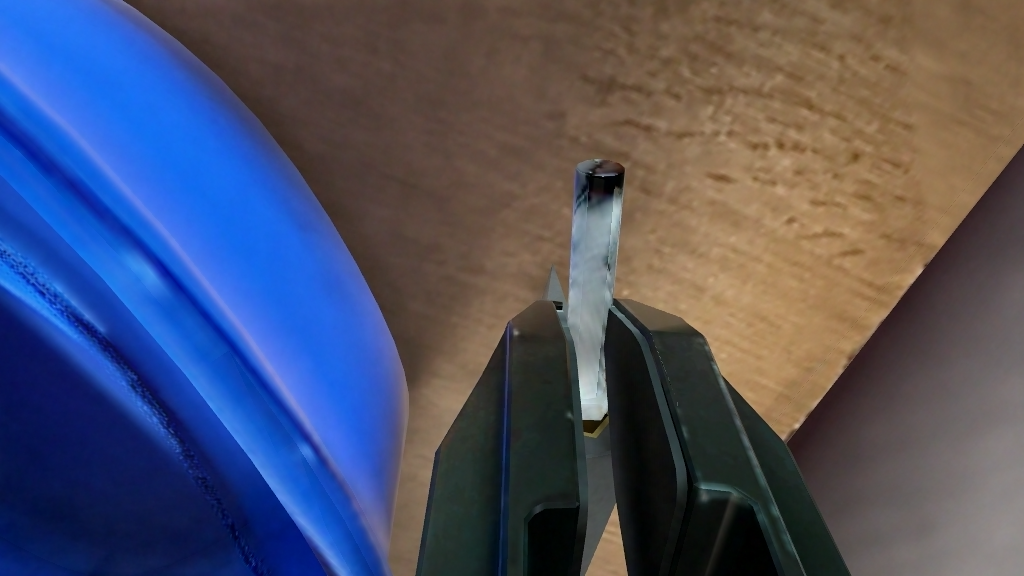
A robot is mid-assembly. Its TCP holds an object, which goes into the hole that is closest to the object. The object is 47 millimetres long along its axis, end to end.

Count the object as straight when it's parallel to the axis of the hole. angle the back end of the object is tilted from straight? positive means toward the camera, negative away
+11°
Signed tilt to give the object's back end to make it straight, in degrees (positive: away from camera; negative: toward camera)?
+11°
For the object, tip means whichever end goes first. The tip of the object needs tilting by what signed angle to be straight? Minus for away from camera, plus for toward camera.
+11°
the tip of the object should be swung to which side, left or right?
left
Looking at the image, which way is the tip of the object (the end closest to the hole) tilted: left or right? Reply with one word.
right
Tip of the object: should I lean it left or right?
Left.
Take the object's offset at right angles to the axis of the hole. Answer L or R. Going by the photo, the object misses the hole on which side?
R
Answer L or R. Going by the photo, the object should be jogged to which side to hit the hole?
L
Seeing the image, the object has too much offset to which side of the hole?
The right
